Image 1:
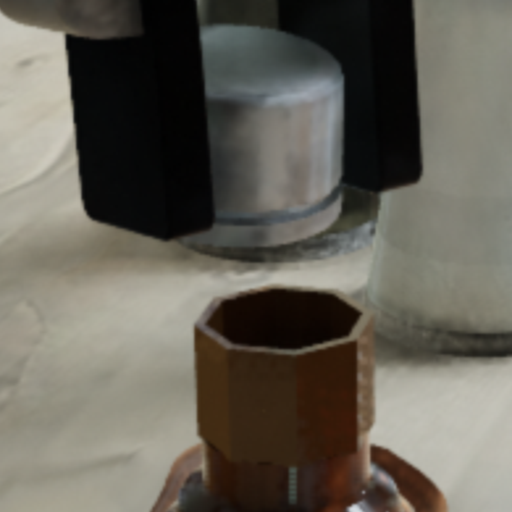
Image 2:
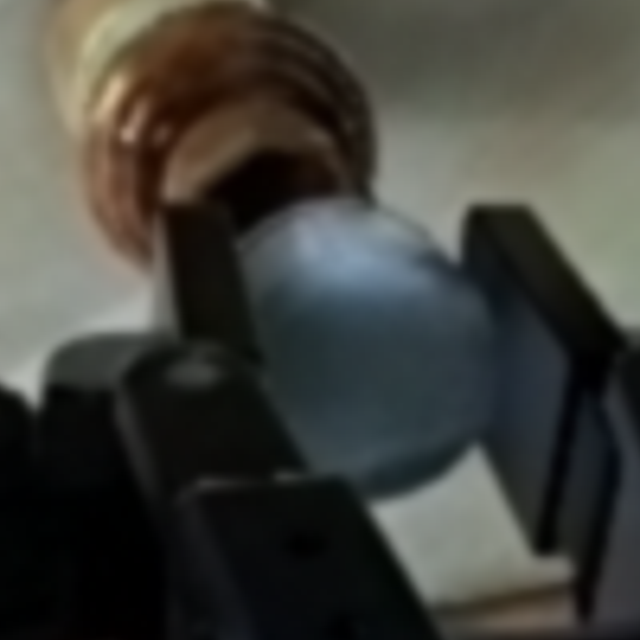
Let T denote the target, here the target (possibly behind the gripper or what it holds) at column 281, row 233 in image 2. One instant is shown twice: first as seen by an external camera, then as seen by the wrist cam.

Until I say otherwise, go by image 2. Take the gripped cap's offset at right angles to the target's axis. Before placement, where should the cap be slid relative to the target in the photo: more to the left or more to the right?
It should be slid more to the left.
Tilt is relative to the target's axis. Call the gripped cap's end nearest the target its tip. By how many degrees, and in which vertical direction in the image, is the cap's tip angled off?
6° down
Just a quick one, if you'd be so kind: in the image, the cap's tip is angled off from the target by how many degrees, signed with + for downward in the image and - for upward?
+6°
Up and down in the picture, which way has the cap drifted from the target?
Down
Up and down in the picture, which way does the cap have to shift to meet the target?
Up
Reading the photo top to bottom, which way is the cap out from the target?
Toward the bottom
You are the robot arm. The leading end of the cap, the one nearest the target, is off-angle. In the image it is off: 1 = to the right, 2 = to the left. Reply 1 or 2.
1
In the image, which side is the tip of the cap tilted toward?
Right
